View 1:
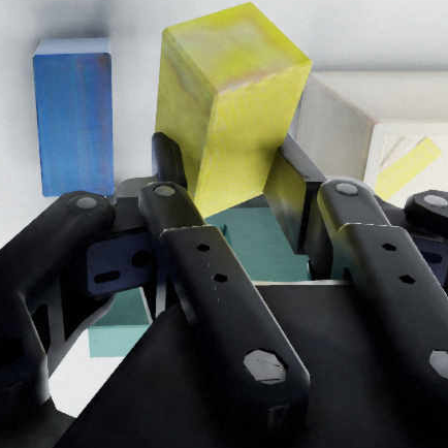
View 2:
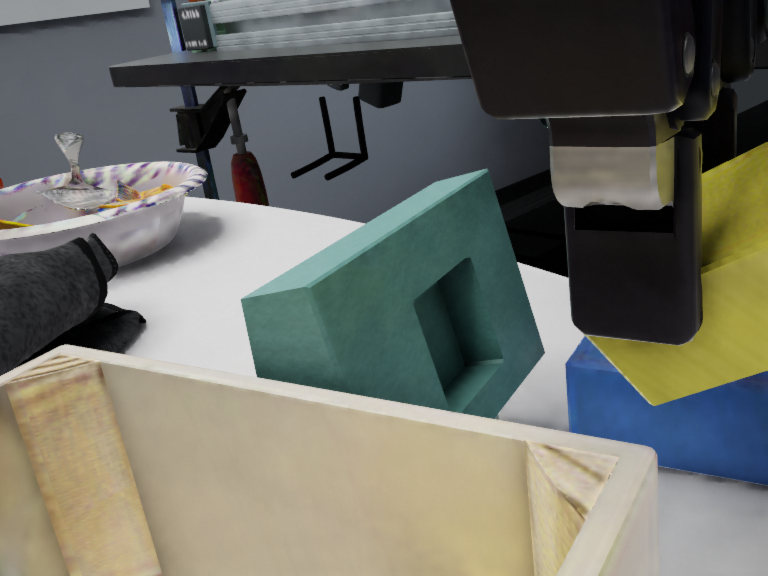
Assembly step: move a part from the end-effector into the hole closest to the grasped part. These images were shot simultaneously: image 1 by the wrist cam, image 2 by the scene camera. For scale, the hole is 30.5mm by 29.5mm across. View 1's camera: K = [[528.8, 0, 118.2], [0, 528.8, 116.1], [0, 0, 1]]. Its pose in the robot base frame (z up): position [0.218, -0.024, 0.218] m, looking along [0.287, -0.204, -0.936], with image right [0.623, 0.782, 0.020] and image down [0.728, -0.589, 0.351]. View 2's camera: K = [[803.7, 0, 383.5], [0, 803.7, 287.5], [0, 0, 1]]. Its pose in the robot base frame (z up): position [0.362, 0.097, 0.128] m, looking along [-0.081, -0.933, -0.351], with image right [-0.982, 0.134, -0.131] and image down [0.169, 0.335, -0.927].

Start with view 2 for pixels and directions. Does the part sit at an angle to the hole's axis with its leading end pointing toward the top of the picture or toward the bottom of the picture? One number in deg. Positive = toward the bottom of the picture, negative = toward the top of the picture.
14
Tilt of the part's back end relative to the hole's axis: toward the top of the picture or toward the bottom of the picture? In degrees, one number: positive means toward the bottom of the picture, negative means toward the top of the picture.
-14
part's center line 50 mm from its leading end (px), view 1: x=229, y=70
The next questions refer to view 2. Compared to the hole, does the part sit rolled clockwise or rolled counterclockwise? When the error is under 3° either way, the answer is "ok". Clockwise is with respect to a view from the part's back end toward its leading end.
counterclockwise
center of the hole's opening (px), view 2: x=461, y=334
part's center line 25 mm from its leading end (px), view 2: x=731, y=270
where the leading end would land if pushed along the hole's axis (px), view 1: x=199, y=253
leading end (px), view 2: x=615, y=317
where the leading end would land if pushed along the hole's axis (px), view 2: x=458, y=337
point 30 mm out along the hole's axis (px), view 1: x=199, y=194
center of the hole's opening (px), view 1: x=193, y=253
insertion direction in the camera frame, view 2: [-0.81, 0.14, 0.57]
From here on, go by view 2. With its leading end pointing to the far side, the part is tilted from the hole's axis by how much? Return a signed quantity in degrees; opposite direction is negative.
5
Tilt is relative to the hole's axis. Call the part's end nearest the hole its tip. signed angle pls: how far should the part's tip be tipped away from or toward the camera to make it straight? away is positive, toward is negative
-5°
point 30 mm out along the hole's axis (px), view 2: x=582, y=318
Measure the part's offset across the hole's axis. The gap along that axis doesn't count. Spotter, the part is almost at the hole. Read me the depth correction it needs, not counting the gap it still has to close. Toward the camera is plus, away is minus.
-1.8 mm
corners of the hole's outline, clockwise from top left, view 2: x=412, y=301, x=469, y=254, x=504, y=361, x=453, y=421
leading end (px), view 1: x=207, y=176
